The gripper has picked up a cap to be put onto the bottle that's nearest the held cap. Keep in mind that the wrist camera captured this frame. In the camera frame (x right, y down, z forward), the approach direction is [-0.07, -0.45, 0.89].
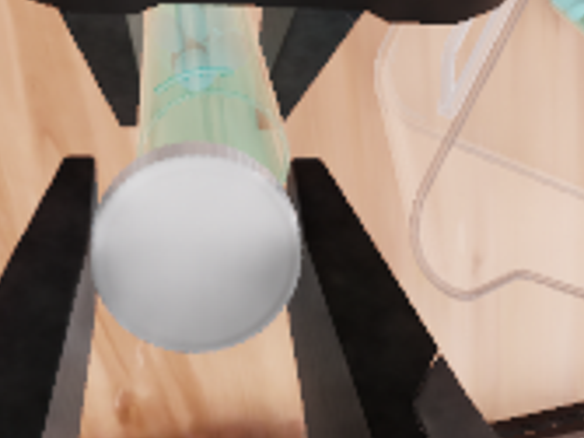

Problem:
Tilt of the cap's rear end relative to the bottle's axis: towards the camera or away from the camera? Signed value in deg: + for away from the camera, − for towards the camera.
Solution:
-10.4

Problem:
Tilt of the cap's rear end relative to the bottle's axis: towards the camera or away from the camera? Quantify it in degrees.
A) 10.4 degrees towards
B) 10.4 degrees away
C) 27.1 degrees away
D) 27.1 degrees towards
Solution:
A

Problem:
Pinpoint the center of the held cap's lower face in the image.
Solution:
(194, 240)

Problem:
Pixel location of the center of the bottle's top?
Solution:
(213, 162)

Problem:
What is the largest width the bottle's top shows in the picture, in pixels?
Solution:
155

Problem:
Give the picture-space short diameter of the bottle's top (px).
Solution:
137

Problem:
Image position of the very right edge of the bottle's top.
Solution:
(290, 153)

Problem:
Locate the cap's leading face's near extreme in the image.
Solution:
(182, 140)

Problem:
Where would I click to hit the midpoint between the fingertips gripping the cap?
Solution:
(191, 181)

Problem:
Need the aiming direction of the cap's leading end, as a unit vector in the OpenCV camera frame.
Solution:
[-0.06, -0.29, 0.96]

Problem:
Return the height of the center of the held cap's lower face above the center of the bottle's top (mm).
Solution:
22

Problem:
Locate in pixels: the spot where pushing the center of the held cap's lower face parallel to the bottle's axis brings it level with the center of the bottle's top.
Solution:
(188, 163)
